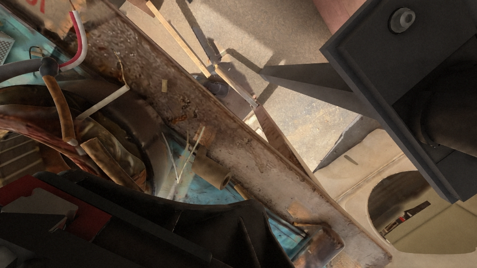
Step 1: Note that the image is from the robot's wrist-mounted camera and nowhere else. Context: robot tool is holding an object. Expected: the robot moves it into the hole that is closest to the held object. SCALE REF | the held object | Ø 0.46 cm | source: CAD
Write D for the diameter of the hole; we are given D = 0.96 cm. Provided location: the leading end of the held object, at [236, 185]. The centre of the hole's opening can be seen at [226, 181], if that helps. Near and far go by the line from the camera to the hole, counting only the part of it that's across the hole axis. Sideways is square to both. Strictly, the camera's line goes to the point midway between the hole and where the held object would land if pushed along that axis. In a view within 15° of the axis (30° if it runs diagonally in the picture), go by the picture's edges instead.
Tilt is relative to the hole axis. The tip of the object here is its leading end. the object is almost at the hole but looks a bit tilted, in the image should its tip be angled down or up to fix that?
its tip should be angled down.

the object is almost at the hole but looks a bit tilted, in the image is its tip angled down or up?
its tip is angled up.

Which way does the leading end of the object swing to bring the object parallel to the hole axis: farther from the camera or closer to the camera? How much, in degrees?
Hard to tell from this view: probably between 17 degrees closer and 26 degrees farther. A closer look or another angle would help.

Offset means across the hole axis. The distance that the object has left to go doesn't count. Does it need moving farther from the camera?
No.

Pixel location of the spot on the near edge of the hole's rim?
[224, 180]

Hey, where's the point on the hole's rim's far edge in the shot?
[227, 181]

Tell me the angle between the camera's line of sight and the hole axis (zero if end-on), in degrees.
73

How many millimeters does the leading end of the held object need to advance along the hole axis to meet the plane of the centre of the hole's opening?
7 mm

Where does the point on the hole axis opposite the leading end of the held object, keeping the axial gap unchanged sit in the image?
[233, 185]

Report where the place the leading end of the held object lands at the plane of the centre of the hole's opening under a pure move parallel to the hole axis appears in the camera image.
[229, 181]
